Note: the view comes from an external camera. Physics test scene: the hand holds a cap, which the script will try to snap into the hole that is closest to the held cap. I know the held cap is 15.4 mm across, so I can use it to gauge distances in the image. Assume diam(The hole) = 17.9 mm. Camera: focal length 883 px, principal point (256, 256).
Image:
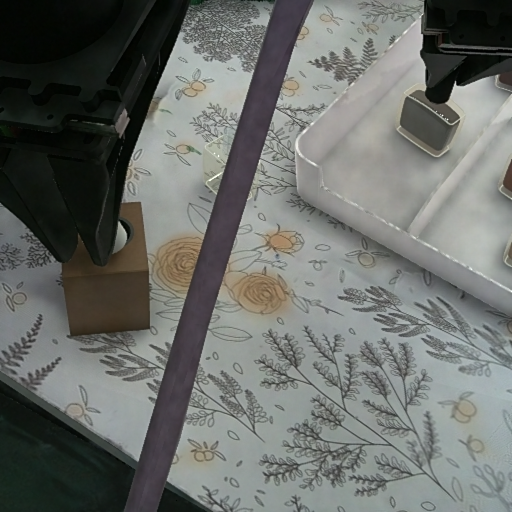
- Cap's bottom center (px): (111, 240)
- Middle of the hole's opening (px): (112, 232)
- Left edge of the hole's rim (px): (93, 233)
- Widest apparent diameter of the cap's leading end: 33 px
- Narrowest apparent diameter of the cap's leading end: 27 px
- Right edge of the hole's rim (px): (130, 231)
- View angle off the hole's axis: 40 degrees
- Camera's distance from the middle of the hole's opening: 43.1 cm
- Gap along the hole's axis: 5.9 mm
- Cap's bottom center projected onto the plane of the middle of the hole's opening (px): (112, 248)

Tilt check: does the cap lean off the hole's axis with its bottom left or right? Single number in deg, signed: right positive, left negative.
+17

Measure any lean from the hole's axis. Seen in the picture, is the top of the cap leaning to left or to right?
left

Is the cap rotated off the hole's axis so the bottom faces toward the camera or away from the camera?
Away

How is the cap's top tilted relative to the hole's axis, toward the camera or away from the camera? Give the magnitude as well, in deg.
Toward, 8 degrees

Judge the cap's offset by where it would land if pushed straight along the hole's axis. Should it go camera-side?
No.

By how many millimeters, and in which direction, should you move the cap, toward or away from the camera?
10.2 mm away from the camera
